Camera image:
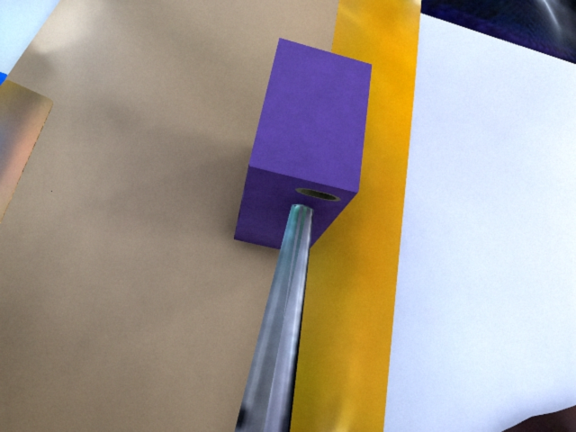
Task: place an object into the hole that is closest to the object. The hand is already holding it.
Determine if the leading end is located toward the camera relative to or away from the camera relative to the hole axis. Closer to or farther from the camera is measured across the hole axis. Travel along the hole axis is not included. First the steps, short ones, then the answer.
Leading end at (303,205), hole at (318,194)
Gap along the axis ≈ 1.8 mm
Pushed straight in, it lands at (304,200)
Its miss has a component of 8.3 px away from the camera
Scale that way ≈ 1.34 px/mm
Offset = 8.3 / 1.34 = 6.2 mm
Answer: away

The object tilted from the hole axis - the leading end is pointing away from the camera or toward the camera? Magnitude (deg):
0 deg

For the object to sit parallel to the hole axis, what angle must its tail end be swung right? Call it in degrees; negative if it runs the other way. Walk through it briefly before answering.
Leading end at (303,205)
50 mm back along its center line: (275,360)
If it were straight, that would be at (277,361)
The difference has a component of 2.0 px left
At about 3.49 px/mm, that's 2.0 / 3.49 = 0.6 mm
Its tail end leans asin(0.6 / 50) = 1° that way, so its leading end points right
Answer: 1

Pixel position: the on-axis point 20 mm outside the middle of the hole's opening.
(309,252)

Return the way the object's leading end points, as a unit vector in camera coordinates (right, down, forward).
[0.18, -0.90, 0.40]
